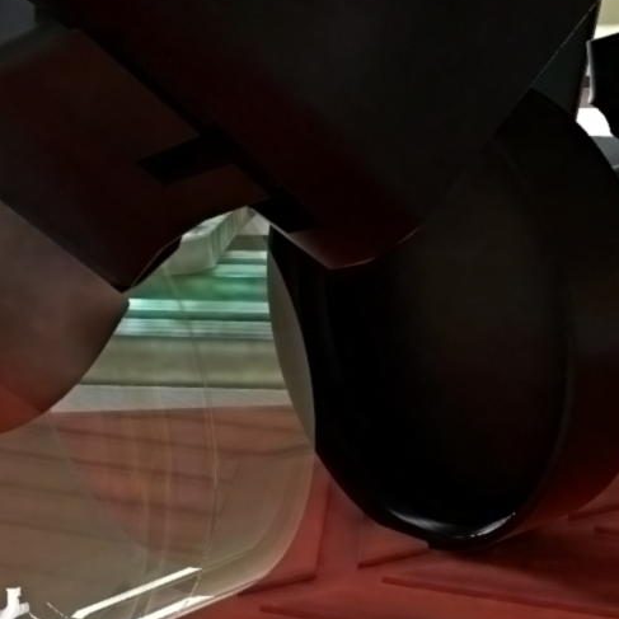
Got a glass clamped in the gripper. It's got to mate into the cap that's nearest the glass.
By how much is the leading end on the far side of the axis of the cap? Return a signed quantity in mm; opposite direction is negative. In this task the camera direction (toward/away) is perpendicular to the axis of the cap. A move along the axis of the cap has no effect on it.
-0.1

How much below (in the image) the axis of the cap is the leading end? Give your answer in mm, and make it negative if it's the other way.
-0.5

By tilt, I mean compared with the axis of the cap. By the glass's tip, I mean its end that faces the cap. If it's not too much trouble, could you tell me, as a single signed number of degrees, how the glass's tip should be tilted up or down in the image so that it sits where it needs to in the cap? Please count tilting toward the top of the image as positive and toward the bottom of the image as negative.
-3.0°

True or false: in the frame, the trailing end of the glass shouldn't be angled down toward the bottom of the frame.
True

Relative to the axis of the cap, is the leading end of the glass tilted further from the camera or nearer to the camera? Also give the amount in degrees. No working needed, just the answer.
Further, 4.5 degrees

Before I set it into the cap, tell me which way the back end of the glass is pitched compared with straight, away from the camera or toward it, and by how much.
Toward the camera by 4.5°

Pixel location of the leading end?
(153,366)

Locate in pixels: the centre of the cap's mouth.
(405,320)

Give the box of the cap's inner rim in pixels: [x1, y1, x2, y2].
[271, 91, 567, 541]

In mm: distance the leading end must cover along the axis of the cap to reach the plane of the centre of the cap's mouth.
30.1 mm

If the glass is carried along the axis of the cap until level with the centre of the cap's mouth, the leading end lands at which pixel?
(404,315)

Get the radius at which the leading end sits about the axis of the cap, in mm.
0.5 mm
